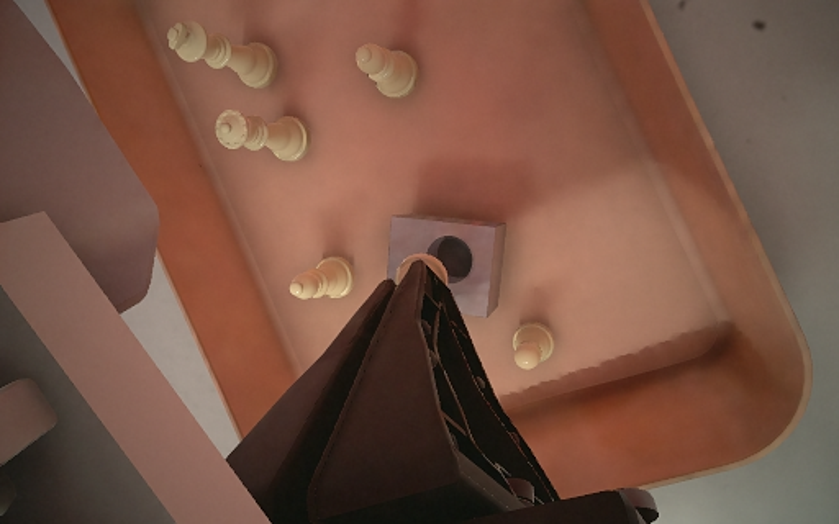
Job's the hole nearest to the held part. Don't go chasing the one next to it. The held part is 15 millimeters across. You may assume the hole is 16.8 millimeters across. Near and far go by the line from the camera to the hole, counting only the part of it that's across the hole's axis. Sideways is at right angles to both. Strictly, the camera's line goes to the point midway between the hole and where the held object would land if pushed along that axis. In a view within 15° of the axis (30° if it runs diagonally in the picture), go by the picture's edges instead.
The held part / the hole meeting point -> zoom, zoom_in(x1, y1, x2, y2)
zoom_in(370, 180, 540, 350)
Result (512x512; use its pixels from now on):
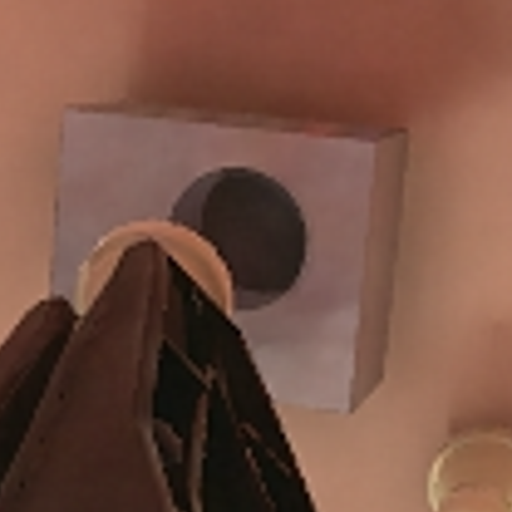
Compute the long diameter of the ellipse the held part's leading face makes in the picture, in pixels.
154 px
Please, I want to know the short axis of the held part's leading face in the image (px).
139 px
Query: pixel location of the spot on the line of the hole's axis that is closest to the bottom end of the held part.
(151, 277)
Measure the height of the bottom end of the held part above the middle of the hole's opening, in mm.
31.1 mm
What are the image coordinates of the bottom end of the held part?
(158, 292)
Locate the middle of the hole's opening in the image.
(236, 239)
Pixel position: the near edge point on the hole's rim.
(300, 210)
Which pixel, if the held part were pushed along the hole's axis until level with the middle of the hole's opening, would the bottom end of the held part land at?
(241, 252)
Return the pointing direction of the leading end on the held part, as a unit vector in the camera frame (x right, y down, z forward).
[0.23, -0.33, 0.91]
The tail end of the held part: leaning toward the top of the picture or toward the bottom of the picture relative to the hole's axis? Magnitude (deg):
Can't tell exactly from this view: probably between 10.0° down and 41.0° down. A closer look or another angle would help.
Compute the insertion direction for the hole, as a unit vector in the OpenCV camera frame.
[0.32, -0.12, 0.94]
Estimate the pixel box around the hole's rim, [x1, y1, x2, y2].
[166, 167, 307, 311]
